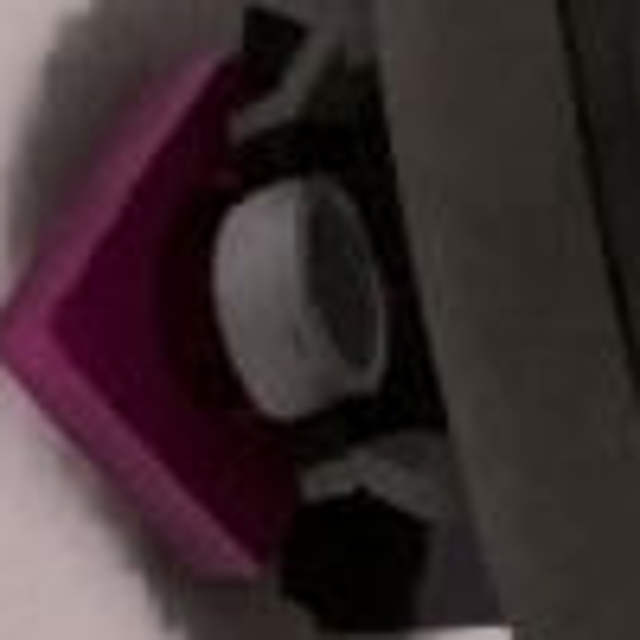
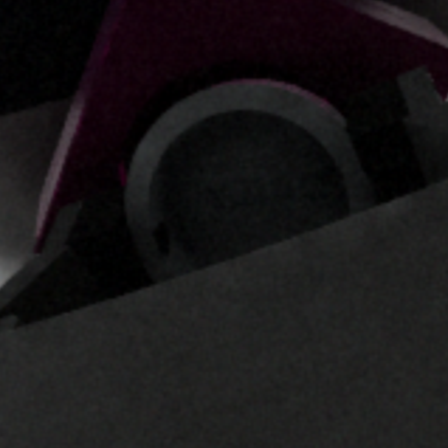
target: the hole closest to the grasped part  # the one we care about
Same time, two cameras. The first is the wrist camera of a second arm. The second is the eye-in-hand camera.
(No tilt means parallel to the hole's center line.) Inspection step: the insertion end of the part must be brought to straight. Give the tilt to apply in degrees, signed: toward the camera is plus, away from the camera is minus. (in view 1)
-25°
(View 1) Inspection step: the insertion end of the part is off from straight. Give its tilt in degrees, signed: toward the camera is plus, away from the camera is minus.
25°
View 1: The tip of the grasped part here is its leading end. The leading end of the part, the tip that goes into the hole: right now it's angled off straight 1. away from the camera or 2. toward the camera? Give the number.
2
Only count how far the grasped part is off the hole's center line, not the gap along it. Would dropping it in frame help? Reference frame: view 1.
No
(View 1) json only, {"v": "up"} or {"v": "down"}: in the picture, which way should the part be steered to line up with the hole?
{"v": "up"}
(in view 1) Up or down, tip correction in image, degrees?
Up 9°
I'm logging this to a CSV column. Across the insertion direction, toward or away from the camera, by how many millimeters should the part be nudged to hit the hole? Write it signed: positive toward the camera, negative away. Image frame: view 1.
-1.9
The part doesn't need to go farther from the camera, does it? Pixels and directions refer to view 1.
Yes, it does.
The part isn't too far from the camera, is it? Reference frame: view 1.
No, it isn't.
